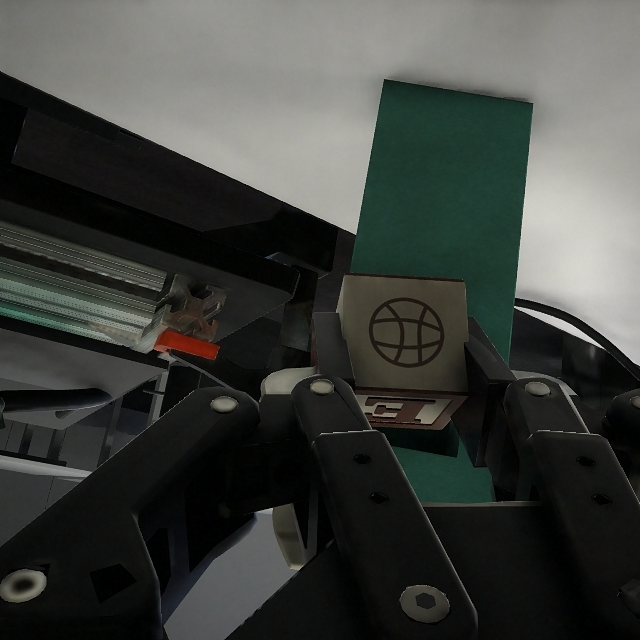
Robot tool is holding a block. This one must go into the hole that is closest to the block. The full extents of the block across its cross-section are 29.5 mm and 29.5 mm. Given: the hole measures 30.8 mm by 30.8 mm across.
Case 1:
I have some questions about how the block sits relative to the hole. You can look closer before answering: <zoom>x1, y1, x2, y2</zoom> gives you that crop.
<zoom>190, 200, 540, 550</zoom>
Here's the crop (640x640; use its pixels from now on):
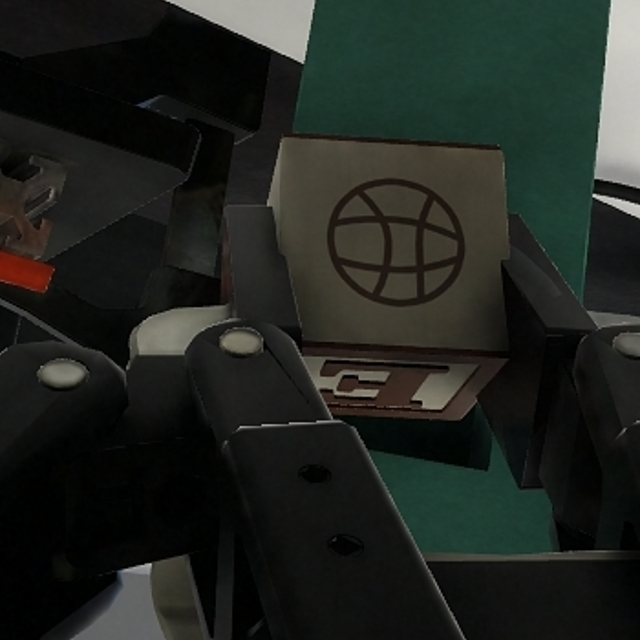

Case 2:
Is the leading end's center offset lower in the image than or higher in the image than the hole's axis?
Higher

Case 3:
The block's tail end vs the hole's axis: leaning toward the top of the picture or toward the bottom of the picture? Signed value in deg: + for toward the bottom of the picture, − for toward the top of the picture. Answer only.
-6.2

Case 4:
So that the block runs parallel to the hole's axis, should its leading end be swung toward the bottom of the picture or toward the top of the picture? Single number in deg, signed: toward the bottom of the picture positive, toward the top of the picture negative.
-6.2

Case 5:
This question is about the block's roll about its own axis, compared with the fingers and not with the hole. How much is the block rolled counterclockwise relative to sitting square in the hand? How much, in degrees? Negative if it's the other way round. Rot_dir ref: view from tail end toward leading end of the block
-2.7

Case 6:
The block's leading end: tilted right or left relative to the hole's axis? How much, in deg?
Left, 3.0°

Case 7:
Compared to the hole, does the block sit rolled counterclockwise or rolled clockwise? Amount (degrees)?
Counterclockwise, 8.1°

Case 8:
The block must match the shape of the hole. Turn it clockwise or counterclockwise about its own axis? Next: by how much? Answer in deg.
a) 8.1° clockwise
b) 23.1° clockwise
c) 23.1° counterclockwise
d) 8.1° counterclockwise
a
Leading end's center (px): (358, 318)
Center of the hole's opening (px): (402, 356)
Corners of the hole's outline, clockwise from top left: (321, 246), (510, 280), (488, 471), (290, 435)
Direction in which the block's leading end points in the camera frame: [-0.07, 0.41, 0.91]

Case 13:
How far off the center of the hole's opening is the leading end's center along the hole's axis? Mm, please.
Unclear from nearly end-on: roughly 2 to 23 mm. A look from the side would help.
